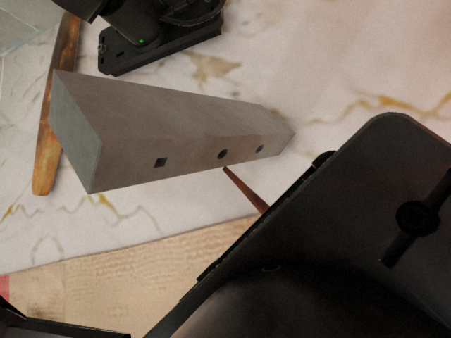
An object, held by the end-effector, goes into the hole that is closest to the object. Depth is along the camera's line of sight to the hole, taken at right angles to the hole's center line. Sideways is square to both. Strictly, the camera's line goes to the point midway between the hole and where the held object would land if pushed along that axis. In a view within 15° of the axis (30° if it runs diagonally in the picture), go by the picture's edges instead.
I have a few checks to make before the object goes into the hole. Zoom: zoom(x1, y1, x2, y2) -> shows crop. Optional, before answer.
zoom(180, 120, 280, 220)
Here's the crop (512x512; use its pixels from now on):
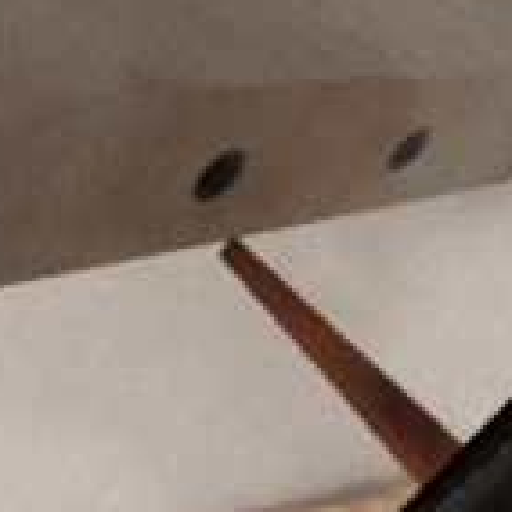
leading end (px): (225, 244)
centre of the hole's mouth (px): (219, 176)
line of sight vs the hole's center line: 64 deg
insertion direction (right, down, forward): [-0.63, -0.68, 0.38]
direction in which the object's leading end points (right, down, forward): [-0.68, -0.70, 0.22]
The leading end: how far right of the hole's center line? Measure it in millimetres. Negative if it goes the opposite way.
-5.4
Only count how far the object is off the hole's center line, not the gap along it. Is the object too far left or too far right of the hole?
left
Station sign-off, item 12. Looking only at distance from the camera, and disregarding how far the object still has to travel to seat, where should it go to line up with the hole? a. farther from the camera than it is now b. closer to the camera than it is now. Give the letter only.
b
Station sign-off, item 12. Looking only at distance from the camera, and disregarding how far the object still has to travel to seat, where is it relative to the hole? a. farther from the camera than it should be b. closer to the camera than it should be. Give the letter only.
a
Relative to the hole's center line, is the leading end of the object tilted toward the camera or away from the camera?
toward
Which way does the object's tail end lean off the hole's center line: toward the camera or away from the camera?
away
